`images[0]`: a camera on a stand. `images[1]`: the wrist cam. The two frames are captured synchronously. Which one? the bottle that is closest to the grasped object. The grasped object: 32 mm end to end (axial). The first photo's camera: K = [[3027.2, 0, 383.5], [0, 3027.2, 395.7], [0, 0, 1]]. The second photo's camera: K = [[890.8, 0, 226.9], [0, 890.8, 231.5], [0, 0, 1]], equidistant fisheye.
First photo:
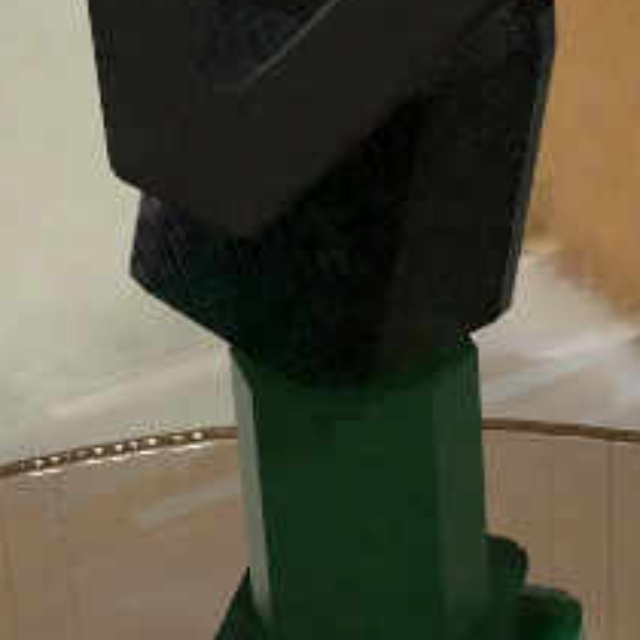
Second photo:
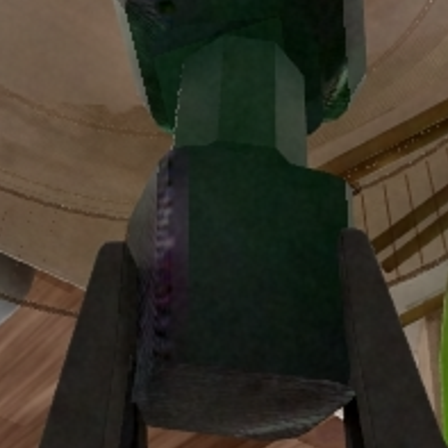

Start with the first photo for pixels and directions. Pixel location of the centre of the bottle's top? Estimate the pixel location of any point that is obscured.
(352, 348)

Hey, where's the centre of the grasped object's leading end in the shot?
(321, 282)

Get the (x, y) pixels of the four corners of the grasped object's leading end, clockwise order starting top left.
(101, 263), (316, 174), (536, 301), (327, 404)

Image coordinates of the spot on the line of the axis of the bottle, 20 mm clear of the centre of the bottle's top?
(338, 159)

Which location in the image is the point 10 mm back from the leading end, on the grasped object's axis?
(336, 191)

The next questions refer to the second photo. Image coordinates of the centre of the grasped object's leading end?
(236, 211)

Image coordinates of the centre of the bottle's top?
(235, 195)

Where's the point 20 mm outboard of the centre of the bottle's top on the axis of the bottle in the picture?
(232, 289)

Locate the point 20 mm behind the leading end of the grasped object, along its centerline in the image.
(236, 328)

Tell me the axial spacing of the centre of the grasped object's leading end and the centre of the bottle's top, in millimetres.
6.5

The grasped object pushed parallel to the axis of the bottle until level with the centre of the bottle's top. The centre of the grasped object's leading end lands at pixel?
(237, 182)

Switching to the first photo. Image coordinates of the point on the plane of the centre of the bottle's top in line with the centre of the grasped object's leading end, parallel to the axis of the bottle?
(325, 342)

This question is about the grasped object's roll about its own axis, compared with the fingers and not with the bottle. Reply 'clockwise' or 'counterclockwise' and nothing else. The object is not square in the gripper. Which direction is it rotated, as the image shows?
clockwise

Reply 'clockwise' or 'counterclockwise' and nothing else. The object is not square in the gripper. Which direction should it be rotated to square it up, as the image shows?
counterclockwise

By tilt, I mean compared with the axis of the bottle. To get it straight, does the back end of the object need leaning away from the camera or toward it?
Away from the camera

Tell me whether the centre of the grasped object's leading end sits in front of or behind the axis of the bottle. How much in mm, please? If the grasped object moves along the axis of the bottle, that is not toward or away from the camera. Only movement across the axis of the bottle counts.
1.4 mm behind

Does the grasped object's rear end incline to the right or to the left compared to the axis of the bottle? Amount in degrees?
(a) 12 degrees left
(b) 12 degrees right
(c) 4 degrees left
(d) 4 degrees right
b

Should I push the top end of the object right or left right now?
Left

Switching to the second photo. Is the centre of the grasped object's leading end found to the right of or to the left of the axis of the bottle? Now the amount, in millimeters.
0.2 mm right

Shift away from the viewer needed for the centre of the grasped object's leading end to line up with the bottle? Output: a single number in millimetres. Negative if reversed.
2.9

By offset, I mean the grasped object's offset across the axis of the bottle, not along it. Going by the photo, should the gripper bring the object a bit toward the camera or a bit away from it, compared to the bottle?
A bit away from the camera, 2.9 mm.
